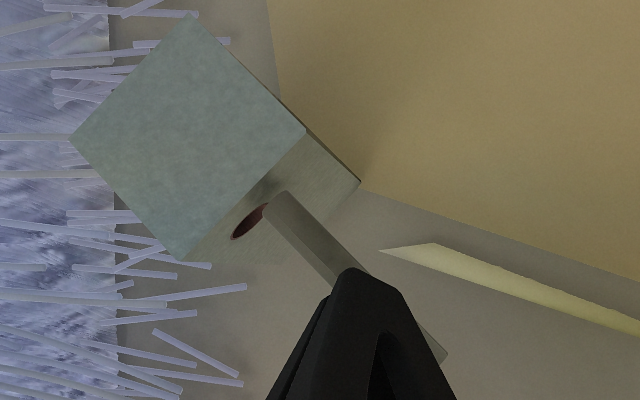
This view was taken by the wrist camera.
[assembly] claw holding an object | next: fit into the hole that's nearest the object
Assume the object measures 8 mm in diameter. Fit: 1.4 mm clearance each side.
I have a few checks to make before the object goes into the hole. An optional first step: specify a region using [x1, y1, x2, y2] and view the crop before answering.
[200, 120, 380, 300]
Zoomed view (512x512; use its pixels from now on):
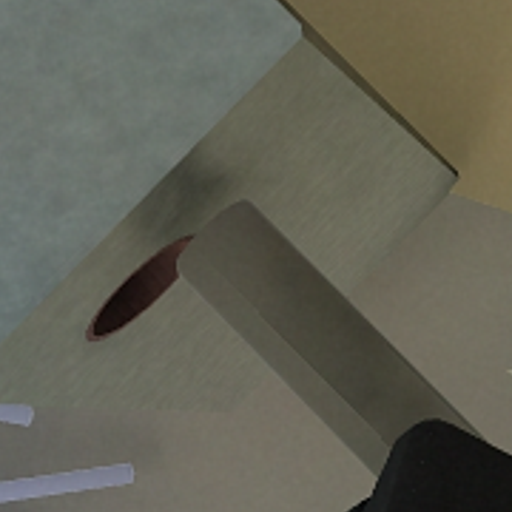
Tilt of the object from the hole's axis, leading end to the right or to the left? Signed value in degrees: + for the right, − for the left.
-1
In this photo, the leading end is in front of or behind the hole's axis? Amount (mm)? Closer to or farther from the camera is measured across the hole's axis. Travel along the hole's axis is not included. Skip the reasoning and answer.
in front, 5.6 mm
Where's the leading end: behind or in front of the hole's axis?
in front
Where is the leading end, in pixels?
[210, 233]
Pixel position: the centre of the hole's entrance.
[143, 288]
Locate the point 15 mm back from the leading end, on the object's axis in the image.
[344, 370]
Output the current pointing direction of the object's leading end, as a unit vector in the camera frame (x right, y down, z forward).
[-0.70, -0.70, 0.18]
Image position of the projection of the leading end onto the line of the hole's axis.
[159, 305]
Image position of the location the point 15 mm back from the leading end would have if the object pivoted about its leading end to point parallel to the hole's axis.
[342, 371]
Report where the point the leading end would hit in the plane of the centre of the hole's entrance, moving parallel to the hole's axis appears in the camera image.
[194, 216]
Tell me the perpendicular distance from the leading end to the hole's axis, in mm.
8.9 mm
